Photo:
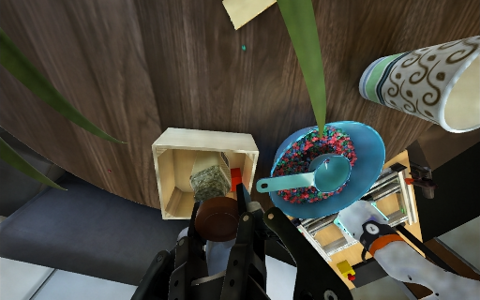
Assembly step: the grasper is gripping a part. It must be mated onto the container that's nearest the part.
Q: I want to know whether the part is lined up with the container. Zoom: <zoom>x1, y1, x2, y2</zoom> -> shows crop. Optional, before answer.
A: <zoom>170, 150, 270, 250</zoom>
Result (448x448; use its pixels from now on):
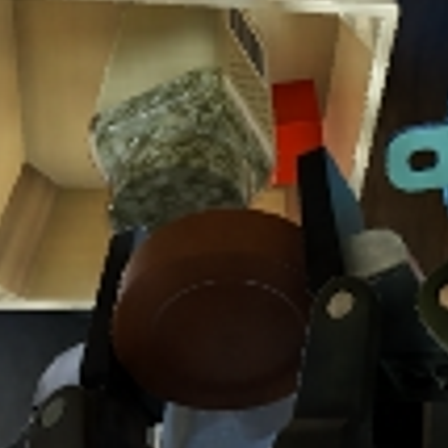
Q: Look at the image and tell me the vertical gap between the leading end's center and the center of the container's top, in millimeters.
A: 27.9 mm
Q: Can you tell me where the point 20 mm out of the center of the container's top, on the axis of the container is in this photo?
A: [172, 289]
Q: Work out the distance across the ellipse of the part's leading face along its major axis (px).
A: 216 px
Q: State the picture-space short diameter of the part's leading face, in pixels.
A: 158 px
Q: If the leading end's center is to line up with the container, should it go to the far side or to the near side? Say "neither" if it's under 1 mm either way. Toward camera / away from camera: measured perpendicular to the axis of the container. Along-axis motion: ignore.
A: far side
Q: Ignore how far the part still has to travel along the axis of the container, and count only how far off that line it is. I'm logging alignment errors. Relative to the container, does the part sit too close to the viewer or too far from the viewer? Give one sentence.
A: It sits too close to the viewer.
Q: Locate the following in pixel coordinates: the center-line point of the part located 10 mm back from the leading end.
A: [228, 331]
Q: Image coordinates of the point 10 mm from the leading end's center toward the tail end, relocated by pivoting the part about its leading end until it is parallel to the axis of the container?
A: [230, 333]
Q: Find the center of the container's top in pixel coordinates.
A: [179, 222]
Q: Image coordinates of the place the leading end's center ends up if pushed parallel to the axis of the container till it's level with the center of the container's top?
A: [231, 194]
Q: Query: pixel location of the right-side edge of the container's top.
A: [254, 222]
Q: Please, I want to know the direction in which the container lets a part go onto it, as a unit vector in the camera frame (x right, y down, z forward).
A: [-0.10, -0.46, 0.88]
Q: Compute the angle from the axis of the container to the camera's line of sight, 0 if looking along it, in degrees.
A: 45°
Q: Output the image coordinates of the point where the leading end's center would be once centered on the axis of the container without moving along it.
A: [169, 320]
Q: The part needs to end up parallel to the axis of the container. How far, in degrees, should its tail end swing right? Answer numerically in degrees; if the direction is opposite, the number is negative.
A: 2
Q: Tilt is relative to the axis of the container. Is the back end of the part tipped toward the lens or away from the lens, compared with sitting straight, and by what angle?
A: Toward the lens, 3°
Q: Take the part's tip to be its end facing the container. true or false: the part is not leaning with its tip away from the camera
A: false
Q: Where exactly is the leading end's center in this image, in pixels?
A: [230, 290]
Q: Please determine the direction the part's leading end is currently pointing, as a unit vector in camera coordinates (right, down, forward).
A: [-0.07, -0.41, 0.91]
